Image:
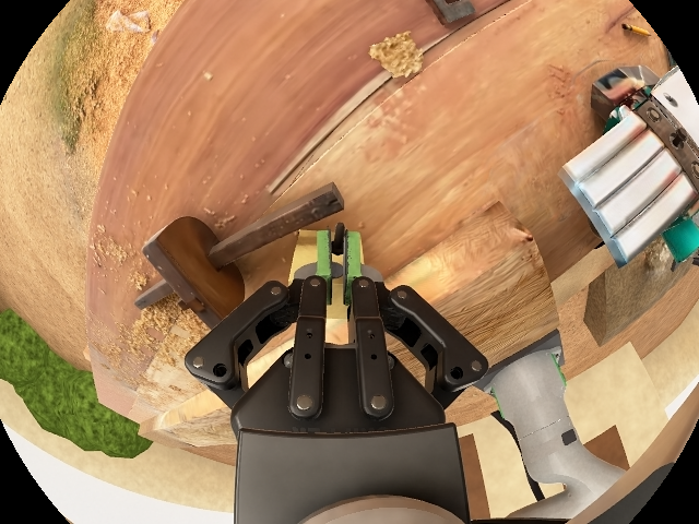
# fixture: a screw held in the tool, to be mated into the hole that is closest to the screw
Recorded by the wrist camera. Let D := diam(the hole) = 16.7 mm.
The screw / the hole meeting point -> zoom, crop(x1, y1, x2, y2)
crop(280, 200, 390, 310)
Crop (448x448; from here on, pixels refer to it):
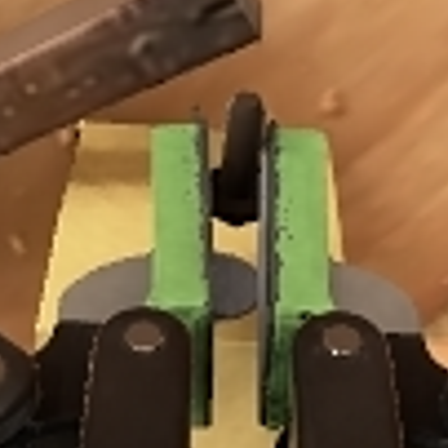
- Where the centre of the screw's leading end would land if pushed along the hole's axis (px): (225, 303)
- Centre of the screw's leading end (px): (235, 208)
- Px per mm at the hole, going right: 5.9
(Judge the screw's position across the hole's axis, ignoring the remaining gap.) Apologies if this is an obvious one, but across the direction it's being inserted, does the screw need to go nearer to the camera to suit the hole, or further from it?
further
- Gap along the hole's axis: 19.7 mm
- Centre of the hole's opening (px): (211, 284)
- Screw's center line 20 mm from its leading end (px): (246, 112)
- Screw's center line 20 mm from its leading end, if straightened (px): (247, 98)
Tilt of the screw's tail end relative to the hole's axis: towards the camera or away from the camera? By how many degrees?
Towards, 10 deg
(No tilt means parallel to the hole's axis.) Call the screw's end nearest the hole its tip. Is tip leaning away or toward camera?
away
